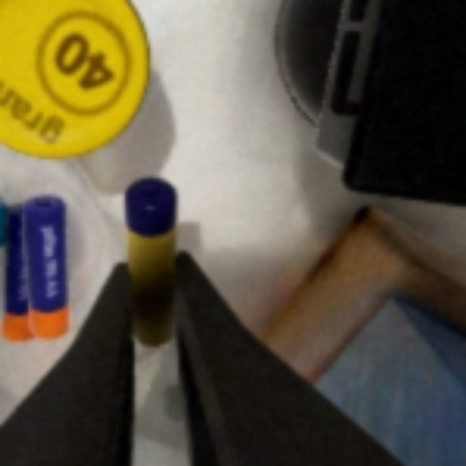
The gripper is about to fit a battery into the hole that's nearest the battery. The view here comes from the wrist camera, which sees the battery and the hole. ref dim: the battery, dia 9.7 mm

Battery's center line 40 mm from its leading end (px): (150, 194)
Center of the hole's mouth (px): (179, 401)
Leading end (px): (154, 330)
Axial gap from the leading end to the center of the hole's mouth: 28.1 mm
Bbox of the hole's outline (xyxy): [159, 383, 200, 421]
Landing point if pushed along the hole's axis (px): (156, 403)

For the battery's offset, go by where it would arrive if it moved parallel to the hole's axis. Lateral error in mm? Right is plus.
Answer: -6.1 mm

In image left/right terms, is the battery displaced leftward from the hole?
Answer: Yes
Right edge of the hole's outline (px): (200, 402)
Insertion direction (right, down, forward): [0.03, 0.83, 0.55]

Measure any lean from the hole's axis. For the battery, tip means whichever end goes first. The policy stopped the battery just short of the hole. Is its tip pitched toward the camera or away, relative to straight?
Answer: Its tip is pitched away from the camera.

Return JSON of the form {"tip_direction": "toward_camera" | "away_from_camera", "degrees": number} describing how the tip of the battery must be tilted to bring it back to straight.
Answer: {"tip_direction": "toward_camera", "degrees": 3}
